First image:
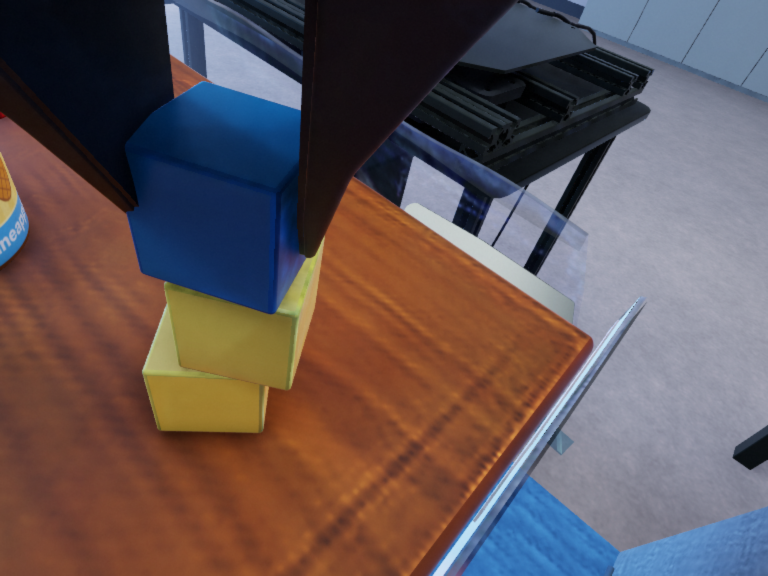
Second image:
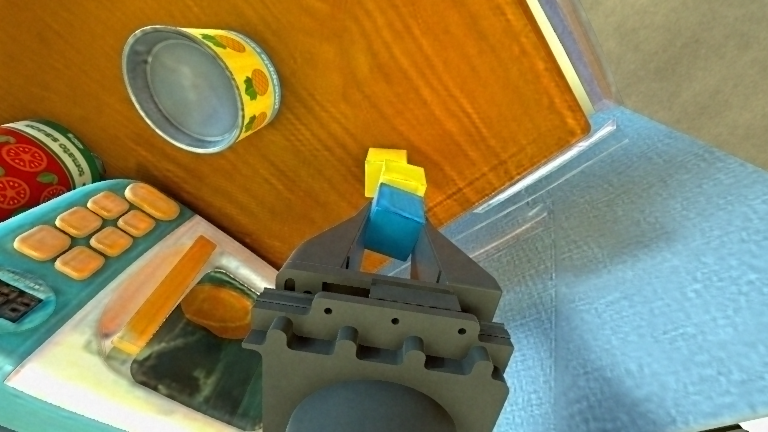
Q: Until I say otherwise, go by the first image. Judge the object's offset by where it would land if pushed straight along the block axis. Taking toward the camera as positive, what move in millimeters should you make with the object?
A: -2.6 mm
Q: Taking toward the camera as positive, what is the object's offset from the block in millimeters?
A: 2.6 mm
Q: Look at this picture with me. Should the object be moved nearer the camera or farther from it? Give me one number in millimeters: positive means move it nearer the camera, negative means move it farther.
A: -2.6 mm
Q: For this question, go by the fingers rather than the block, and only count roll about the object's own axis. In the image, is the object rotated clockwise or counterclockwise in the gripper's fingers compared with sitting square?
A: clockwise
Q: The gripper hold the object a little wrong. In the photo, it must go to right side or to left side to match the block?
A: Right side
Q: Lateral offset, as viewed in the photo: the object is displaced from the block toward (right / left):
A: Left
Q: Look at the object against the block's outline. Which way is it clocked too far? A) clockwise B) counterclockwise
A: A
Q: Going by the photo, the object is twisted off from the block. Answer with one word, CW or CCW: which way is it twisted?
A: CW
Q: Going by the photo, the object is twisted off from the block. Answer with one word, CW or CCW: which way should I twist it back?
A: CCW
